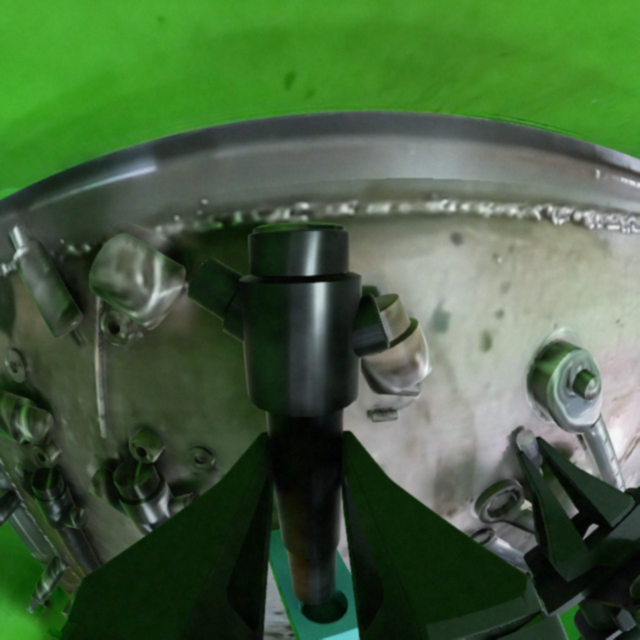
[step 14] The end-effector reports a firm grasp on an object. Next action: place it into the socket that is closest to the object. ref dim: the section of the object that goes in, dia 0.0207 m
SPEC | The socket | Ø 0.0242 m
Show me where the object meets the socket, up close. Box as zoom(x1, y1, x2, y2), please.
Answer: zoom(200, 440, 400, 640)
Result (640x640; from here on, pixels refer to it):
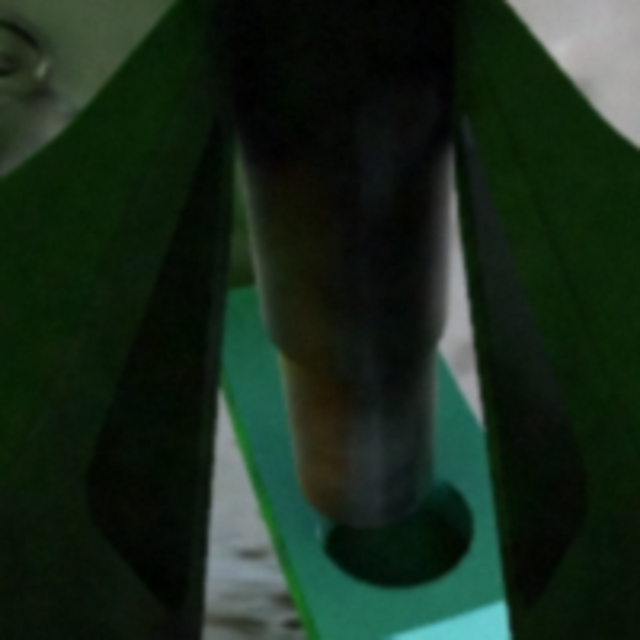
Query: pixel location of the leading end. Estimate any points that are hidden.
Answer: (366, 475)
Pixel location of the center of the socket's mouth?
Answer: (396, 525)
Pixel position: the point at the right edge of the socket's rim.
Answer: (474, 524)
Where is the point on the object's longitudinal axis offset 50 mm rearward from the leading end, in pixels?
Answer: (354, 291)
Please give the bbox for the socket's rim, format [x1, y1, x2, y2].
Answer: [318, 466, 473, 588]
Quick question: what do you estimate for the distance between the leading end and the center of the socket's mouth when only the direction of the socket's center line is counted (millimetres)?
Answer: 9 mm
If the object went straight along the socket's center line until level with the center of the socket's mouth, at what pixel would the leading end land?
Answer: (366, 499)
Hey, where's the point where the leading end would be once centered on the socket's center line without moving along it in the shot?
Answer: (396, 502)
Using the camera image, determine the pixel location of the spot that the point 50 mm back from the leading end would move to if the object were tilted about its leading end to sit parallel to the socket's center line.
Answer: (364, 288)
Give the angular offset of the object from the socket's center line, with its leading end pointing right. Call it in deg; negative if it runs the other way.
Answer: 1
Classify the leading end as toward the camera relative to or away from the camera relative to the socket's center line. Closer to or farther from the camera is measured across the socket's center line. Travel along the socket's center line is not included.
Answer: Away
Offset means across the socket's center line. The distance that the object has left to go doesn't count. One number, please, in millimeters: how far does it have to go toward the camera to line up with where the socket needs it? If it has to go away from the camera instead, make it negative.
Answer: +5 mm
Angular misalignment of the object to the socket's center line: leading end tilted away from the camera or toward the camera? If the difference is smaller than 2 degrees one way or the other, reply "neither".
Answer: neither
